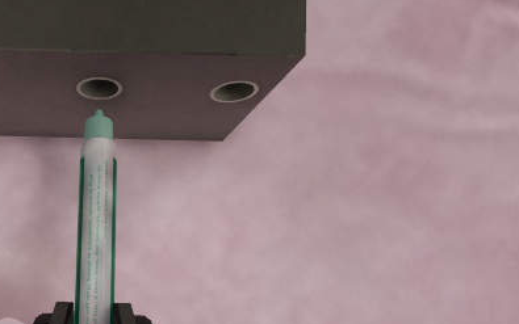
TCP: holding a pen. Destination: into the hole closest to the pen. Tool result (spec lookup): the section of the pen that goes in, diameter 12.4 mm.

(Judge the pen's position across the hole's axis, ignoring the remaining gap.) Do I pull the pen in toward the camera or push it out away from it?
Pull it in toward the camera, 5.7 mm.

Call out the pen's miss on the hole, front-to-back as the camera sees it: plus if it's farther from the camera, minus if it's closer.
+5.7 mm

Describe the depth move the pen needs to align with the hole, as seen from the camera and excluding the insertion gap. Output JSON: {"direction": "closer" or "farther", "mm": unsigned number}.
{"direction": "closer", "mm": 5.7}

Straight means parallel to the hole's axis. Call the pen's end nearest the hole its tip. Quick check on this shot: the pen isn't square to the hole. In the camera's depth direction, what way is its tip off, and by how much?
Away from the camera, 13°

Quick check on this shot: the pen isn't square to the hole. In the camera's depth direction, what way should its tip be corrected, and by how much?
Toward the camera, 13°
